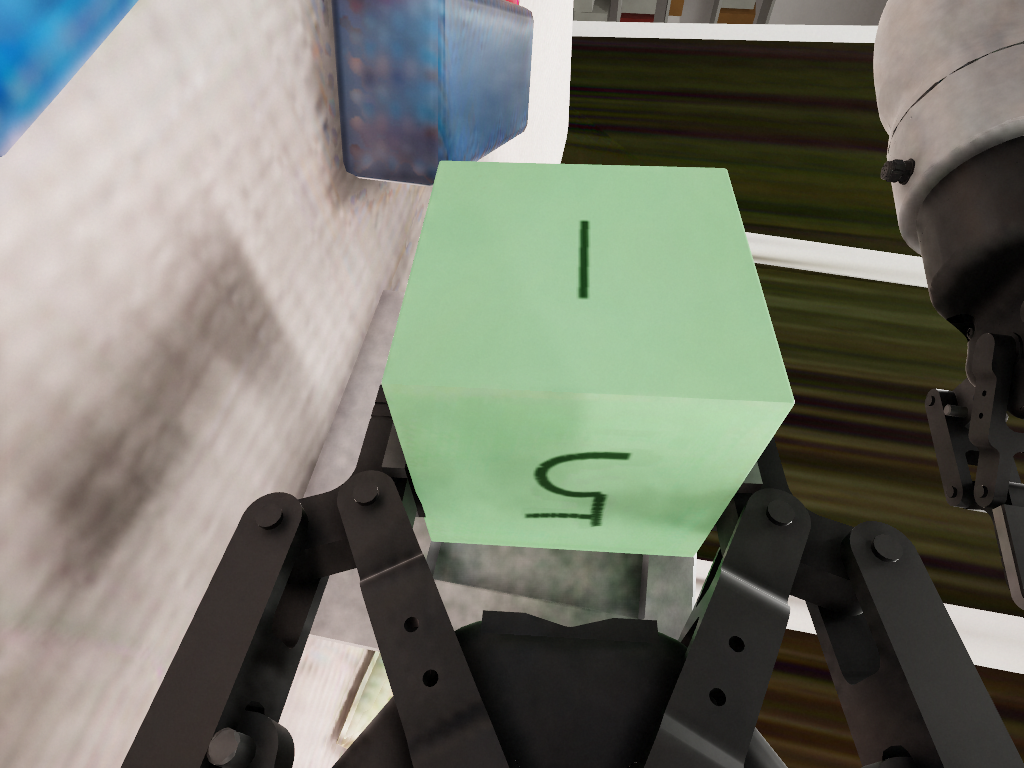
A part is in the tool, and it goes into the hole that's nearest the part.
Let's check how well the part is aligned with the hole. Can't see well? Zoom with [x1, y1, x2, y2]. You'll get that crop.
[250, 138, 880, 768]
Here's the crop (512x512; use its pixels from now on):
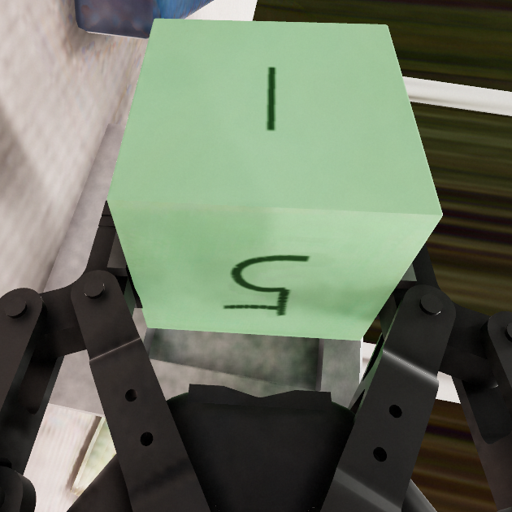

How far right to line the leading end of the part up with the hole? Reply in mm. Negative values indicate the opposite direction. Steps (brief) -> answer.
Leading end at (254, 244), hole at (242, 286)
Gap along the axis ≈ 30.1 mm
Pushed straight in, it lands at (252, 273)
Its miss has a component of 10.1 px right
Scale that way ≈ 2.37 px/mm
Offset = 10.1 / 2.37 = 4.3 mm
Answer: -4.3

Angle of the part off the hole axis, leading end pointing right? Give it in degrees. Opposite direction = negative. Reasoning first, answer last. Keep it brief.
Leading end at (254, 244)
50 mm back along its center line: (264, 150)
If it were straight, that would be at (258, 168)
The difference has a component of 6.2 px right
At about 3.6 px/mm, that's 6.2 / 3.6 = 1.7 mm
Its rear end leans asin(1.7 / 50) = 2° that way, so its leading end points left
Answer: -2

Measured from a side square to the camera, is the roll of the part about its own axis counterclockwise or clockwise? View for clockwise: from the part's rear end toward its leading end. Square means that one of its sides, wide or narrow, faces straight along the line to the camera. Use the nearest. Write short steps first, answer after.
Across its leading end, its midline runs from (161, 239) to (348, 249)
Square to the camera, that would run from (162, 233) to (349, 255)
So it's rolled about 5° counterclockwise
Answer: counterclockwise

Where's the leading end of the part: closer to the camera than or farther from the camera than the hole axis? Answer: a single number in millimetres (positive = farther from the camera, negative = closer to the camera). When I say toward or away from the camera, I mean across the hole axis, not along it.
5.9

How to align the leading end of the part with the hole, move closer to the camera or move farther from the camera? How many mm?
5.9 mm closer

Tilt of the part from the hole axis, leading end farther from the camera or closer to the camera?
closer

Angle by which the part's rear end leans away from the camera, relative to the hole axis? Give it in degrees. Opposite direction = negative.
8

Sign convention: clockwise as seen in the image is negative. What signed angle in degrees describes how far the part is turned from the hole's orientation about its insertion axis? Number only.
7

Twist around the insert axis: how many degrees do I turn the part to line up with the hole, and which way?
7°, clockwise
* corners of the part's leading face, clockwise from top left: (172, 169), (339, 177), (361, 341), (146, 328)
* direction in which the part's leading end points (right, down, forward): [0.01, 0.61, 0.79]
